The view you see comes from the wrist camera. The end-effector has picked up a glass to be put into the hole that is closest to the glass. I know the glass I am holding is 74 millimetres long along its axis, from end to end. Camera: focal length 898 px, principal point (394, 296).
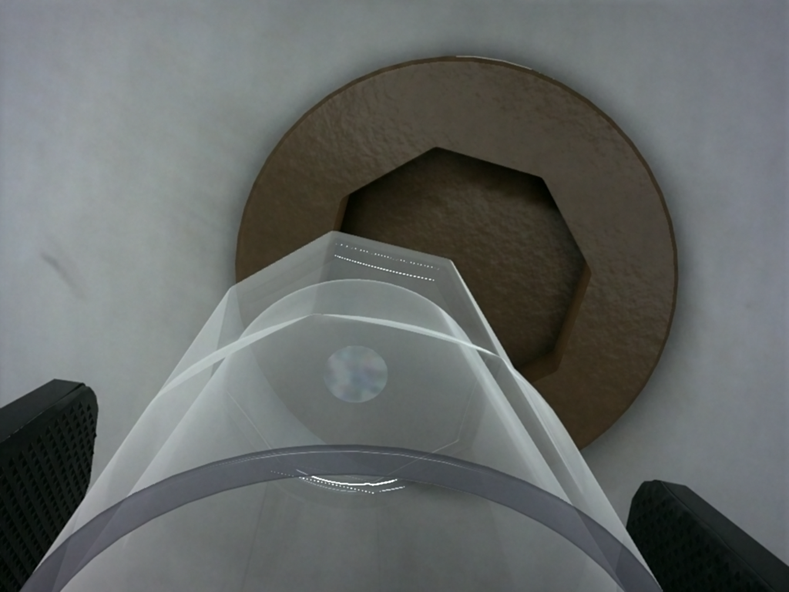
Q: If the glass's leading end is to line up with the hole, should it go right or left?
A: Right

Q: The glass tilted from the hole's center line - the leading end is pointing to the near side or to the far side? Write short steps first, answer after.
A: If it were straight, the glass would be seen about 22° from end-on
It's seen about 28° from end-on
Its tail end leans 28 - 22 = 6° to the far side, so its leading end points to the near side
=> Near side

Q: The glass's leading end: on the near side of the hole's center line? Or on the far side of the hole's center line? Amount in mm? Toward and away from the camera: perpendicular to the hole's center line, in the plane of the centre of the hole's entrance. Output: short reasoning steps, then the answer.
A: Leading end at (355, 370), hole at (450, 285)
Gap along the axis ≈ 27.2 mm
Pushed straight in, it lands at (376, 322)
Its miss has a component of 58.0 px to the far side
Scale that way ≈ 4.95 px/mm
Offset = 58.0 / 4.95 = 11.7 mm
=> Far side, 11.7 mm

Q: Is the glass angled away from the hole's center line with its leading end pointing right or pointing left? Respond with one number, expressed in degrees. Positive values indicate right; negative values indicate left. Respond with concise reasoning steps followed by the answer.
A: Leading end at (355, 370)
50 mm back along its center line: (349, 574)
If it were straight, that would be at (290, 521)
The difference has a component of 72.2 px right
At about 8.76 px/mm, that's 72.2 / 8.76 = 8.2 mm
Its tail end leans asin(8.2 / 50) = 9° that way, so its leading end points left
=> -9
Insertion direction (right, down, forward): [0.11, -0.26, 0.96]
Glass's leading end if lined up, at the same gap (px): (443, 327)
